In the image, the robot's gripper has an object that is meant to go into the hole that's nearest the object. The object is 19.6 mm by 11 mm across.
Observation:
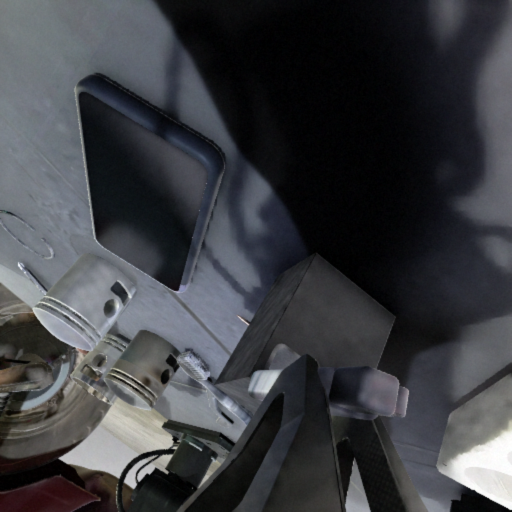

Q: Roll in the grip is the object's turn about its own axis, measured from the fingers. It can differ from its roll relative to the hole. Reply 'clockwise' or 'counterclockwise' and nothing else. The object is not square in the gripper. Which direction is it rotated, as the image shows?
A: counterclockwise
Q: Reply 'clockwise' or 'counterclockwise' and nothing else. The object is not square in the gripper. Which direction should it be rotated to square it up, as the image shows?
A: clockwise
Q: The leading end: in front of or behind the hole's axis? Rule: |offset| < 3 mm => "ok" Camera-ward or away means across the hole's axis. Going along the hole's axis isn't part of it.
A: in front
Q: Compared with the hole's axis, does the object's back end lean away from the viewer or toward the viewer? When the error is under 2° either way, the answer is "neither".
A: toward
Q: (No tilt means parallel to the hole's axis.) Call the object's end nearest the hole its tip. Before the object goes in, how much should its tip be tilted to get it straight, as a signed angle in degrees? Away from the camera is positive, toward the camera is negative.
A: -4°
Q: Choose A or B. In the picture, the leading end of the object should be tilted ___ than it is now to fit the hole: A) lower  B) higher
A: A
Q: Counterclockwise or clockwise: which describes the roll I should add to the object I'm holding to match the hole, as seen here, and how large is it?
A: Clockwise, 15°.
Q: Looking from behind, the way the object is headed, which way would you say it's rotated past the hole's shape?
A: Counterclockwise.
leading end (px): [269, 389]
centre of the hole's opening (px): [294, 374]
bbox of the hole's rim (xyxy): [265, 344, 321, 404]
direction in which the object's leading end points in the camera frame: [-0.37, 0.25, 0.89]
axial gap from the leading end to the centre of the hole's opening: 0.36 cm
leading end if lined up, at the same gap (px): [298, 373]
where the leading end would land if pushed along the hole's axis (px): [265, 390]
